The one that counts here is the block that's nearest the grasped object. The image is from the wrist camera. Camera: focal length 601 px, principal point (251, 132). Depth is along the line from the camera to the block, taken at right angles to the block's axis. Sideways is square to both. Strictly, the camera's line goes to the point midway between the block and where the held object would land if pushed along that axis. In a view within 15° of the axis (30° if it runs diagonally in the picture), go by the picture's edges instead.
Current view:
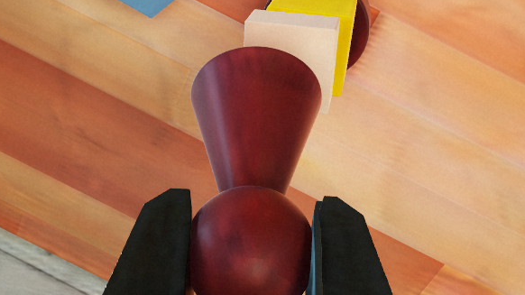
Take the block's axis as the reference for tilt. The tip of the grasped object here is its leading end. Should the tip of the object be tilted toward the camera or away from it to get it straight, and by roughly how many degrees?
Away from the camera, 14.5°

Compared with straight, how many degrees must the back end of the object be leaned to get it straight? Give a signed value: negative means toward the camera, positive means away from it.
-14.5°

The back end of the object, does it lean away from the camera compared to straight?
Yes

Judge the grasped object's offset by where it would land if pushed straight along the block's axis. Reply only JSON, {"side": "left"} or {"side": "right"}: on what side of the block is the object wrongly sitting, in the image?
{"side": "left"}

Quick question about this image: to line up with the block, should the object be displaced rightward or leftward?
It should be displaced rightward.

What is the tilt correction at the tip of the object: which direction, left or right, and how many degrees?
Right, 16.9°

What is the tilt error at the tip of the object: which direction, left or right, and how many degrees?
Left, 16.9°

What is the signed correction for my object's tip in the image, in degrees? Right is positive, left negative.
16.9°

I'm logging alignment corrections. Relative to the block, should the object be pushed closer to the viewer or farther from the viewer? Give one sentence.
It should be pushed closer to the viewer.
